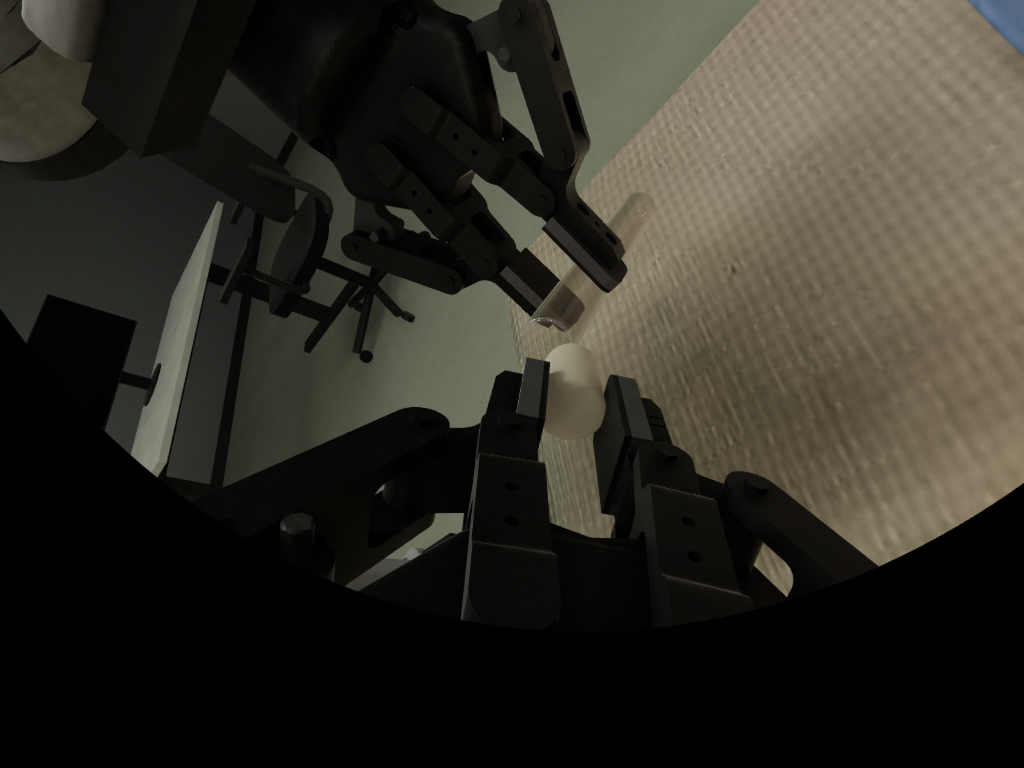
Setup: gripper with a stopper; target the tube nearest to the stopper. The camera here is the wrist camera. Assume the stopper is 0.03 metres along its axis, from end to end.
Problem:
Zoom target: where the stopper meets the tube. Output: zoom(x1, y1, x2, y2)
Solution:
zoom(510, 250, 720, 460)
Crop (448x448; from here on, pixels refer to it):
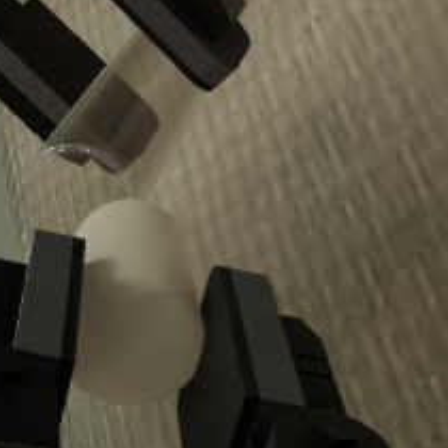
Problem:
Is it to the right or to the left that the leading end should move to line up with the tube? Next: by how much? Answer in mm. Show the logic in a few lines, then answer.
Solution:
Leading end at (128, 247), tube at (75, 202)
Gap along the axis ≈ 18.8 mm
Pushed straight in, it lands at (159, 194)
Its miss has a component of 83.9 px to the right
Scale that way ≈ 6.05 px/mm
Offset = 83.9 / 6.05 = 13.9 mm
Answer: Left, 13.9 mm
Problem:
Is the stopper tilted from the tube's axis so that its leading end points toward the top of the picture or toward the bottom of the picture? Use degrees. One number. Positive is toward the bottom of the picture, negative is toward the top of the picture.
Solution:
4
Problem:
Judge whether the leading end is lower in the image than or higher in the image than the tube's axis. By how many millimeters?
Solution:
Higher, 3.8 mm
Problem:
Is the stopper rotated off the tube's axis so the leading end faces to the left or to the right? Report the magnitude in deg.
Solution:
Left, 15°
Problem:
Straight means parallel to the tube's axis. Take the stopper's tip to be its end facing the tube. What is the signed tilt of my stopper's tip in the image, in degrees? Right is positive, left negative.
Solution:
-15°
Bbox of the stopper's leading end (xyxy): [73, 196, 184, 296]
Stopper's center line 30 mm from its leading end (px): (130, 345)
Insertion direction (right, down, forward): [0.34, -0.47, 0.81]
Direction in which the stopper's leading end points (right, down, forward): [0.08, -0.44, 0.89]
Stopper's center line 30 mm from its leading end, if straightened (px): (68, 351)
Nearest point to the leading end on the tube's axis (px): (39, 254)
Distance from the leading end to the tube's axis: 14.4 mm
